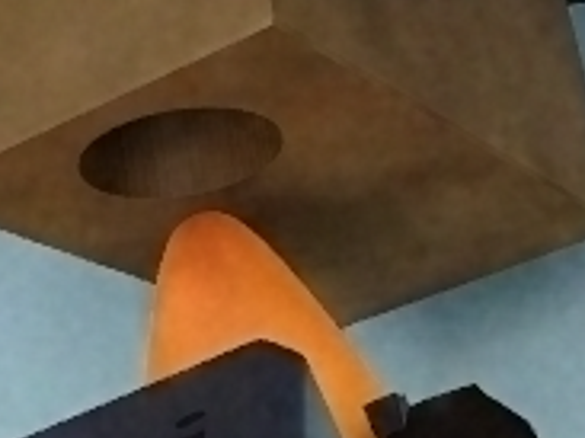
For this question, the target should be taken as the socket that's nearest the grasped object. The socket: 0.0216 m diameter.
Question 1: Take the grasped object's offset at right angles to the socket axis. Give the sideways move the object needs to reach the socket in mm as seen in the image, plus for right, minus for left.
-1 mm

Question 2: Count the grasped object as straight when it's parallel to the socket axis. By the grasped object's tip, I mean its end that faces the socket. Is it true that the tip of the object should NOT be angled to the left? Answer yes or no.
yes

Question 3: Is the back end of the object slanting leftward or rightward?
It slants rightward.

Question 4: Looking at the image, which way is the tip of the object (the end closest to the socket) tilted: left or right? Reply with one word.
left

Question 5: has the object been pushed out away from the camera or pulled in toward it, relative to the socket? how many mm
pushed out away from the camera, 8 mm

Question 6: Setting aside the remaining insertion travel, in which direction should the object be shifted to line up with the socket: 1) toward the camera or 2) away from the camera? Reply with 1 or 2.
1

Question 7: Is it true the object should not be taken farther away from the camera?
Yes
